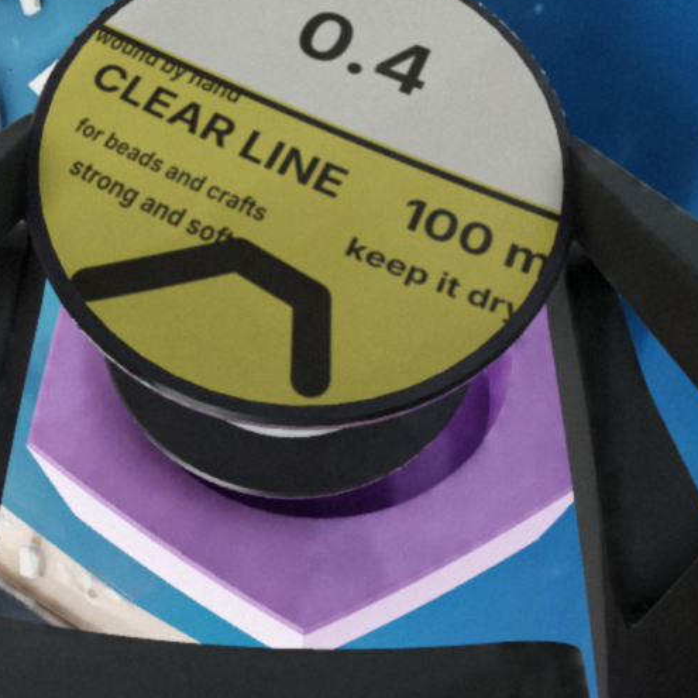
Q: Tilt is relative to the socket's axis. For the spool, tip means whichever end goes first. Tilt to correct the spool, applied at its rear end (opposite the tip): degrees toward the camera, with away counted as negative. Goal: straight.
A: -10°

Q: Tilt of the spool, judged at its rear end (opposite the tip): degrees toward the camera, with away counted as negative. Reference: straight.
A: 10°

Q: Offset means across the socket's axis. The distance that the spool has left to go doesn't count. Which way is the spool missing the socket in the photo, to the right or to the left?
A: It's missing it to the left.
